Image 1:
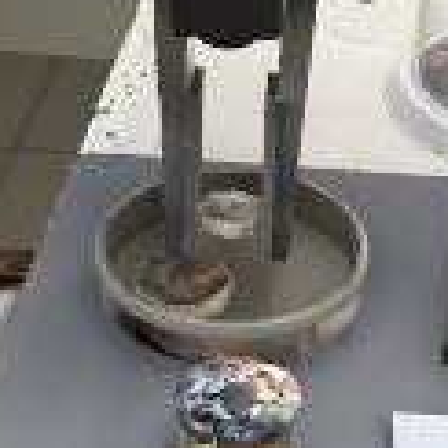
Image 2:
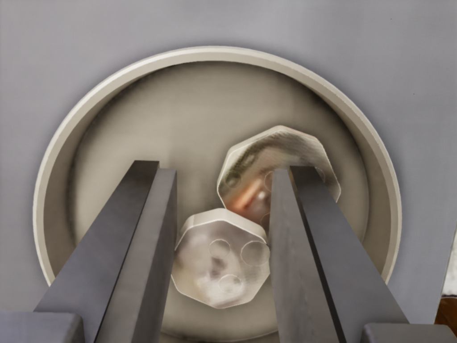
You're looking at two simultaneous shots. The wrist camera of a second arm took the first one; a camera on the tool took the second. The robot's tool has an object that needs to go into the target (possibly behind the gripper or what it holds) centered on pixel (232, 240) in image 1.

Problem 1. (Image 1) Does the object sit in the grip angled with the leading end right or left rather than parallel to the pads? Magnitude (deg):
Hard to tell from this view: probably between 23 degrees left and 27 degrees right. I'd look again from closer, or from another side.
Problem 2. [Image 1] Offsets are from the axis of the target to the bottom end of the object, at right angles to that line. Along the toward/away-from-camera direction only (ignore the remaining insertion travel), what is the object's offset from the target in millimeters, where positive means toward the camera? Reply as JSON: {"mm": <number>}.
{"mm": -1}
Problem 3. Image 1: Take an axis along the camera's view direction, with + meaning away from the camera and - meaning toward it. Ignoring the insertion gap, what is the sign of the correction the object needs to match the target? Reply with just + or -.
-
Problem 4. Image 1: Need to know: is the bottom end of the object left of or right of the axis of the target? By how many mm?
0 mm
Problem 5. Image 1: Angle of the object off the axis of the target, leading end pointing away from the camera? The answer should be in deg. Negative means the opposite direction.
-6
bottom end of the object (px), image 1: (231, 221)
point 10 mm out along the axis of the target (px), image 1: (233, 205)
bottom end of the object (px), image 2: (220, 252)
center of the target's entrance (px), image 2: (218, 237)
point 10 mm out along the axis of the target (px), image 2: (217, 262)
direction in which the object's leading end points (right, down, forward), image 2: [0.00, -0.39, 0.92]
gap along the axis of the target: 5 mm
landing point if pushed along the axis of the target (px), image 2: (220, 240)
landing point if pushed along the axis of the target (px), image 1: (231, 238)
